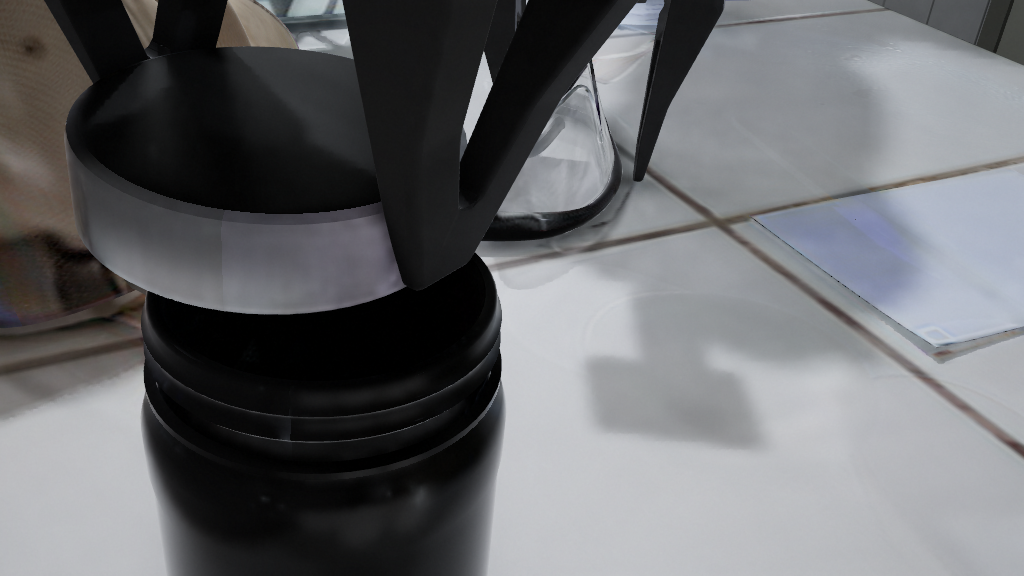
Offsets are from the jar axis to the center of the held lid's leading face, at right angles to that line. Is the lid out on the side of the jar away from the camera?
Yes
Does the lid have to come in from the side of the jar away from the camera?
Yes
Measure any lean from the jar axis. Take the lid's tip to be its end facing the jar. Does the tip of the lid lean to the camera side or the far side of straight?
It leans to the far side, by 3°.
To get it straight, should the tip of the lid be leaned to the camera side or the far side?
Lean it 3° to the camera side.
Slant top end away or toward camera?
away
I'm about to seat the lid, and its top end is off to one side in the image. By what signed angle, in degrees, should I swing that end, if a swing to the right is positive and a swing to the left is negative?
-3°
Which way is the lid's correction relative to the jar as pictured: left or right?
Right
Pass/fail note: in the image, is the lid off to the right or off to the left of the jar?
Off to the left
